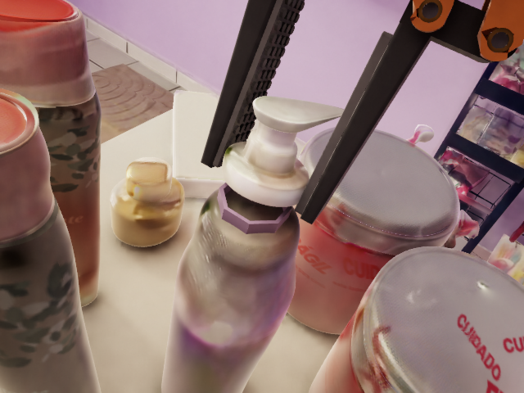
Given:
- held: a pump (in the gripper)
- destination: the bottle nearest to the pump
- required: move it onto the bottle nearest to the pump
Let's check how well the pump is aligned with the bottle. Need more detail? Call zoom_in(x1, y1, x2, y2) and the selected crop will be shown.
zoom_in(180, 80, 370, 270)
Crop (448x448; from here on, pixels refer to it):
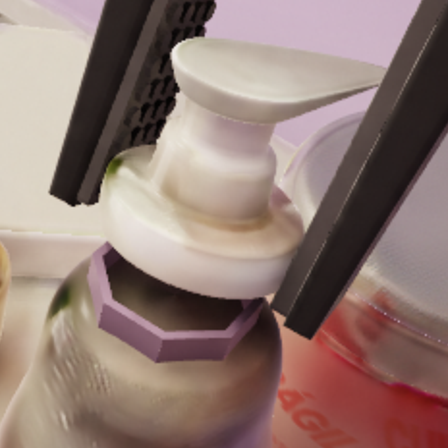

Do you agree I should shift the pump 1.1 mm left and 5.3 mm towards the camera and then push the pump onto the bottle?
No. Tilt the pump's rear end 3° left and 11° towards the camera, pivoting on its leading end. Then make that move, and slide it straight on.

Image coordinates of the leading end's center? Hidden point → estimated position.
[196, 240]

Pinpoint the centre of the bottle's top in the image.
[179, 277]

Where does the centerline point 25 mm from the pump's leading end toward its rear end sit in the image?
[248, 89]

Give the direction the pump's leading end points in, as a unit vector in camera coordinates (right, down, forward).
[-0.29, 0.81, 0.50]

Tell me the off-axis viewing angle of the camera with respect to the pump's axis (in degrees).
62°

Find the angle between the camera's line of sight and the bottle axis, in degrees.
48°

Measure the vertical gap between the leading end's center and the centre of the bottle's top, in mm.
3.4 mm

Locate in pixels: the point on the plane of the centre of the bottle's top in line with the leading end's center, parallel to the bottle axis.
[191, 256]
